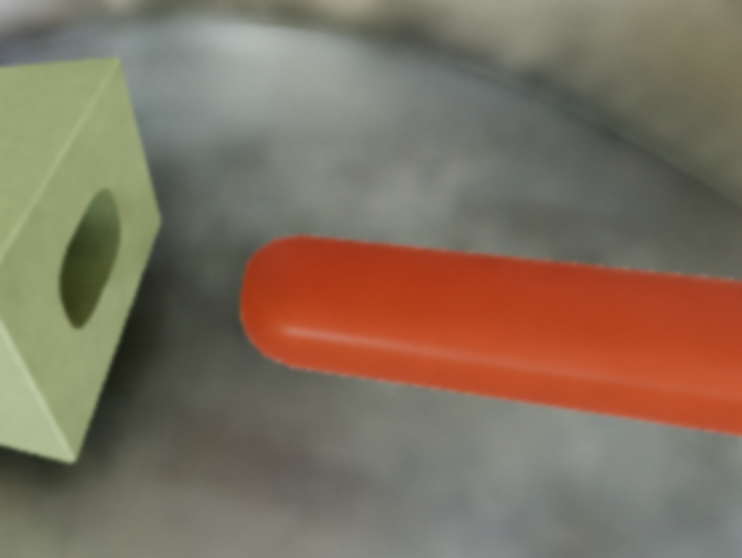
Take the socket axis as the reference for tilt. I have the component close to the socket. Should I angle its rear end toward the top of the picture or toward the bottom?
Top

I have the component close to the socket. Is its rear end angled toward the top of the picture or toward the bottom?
Bottom

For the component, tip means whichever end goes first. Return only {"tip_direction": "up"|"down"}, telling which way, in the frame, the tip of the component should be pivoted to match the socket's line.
{"tip_direction": "down"}

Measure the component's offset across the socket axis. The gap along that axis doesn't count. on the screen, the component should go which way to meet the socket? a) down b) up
b

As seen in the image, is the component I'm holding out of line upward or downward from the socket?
downward

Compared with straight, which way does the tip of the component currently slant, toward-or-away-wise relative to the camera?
Toward the camera

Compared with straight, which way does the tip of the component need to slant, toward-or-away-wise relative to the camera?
Away from the camera

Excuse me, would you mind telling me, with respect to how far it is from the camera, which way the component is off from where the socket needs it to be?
Too near the camera

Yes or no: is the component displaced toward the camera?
Yes
